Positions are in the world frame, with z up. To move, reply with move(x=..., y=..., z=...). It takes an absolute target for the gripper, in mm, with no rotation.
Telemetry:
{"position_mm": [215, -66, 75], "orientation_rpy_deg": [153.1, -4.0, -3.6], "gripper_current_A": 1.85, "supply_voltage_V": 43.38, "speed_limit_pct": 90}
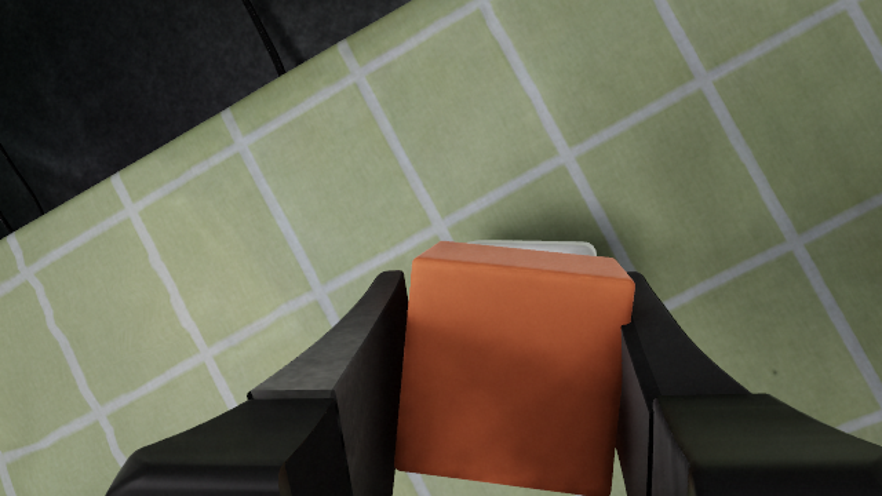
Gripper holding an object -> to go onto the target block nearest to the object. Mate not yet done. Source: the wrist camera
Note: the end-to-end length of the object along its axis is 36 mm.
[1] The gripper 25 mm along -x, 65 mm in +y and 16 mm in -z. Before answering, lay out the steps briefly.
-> Now at [215, -66, 75]
Move by [-25, 65, -16]
x: 215 - 25 = 190
y: -66 + 65 = -1
z: 75 - 16 = 59
Final answer: move(x=190, y=-1, z=59)
